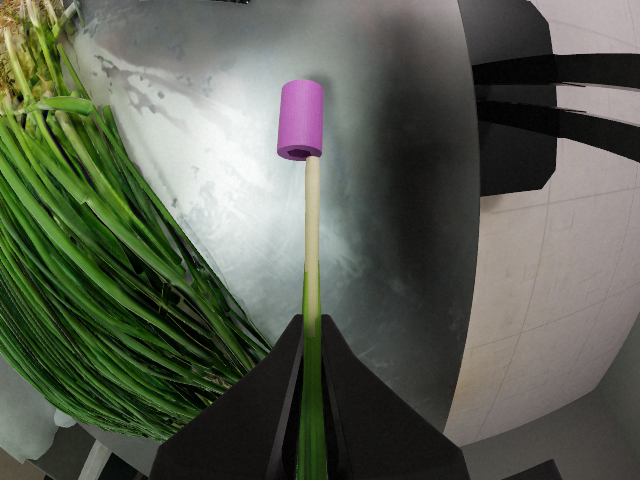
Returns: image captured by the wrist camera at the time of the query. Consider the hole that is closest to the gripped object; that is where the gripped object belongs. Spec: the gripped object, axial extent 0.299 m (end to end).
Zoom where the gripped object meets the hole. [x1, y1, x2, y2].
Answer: [240, 90, 380, 230]
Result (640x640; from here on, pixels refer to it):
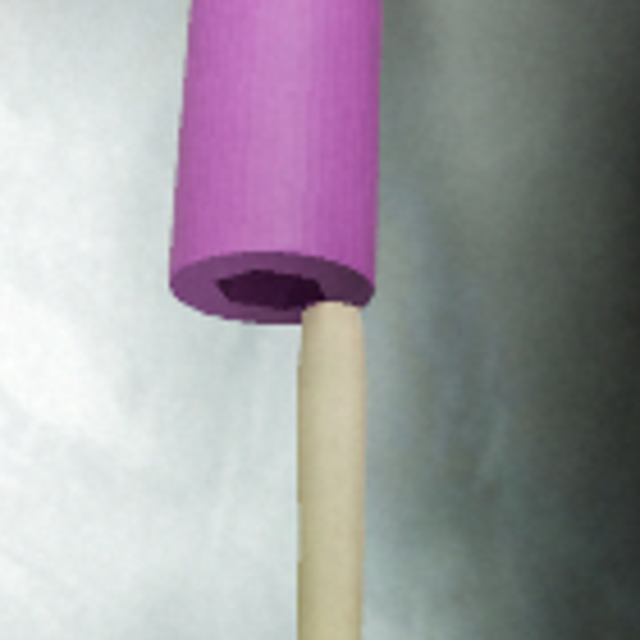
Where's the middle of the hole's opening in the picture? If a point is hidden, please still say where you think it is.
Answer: (271, 290)
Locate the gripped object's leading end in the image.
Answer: (333, 304)
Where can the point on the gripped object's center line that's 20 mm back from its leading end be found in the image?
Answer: (331, 495)
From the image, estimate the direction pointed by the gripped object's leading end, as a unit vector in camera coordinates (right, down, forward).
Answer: [0.00, -0.98, 0.22]
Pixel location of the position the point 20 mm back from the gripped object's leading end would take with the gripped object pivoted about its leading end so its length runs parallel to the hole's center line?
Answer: (327, 504)
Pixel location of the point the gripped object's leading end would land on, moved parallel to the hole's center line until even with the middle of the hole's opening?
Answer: (334, 255)
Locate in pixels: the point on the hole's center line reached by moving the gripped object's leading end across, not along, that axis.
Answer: (269, 336)
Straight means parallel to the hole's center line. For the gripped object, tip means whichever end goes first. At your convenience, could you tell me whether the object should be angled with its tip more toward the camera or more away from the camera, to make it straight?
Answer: Toward
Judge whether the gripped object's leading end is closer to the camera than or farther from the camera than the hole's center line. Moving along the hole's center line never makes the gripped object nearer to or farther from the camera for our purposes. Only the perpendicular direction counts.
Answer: closer
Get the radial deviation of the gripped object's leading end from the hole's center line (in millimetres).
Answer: 12 mm
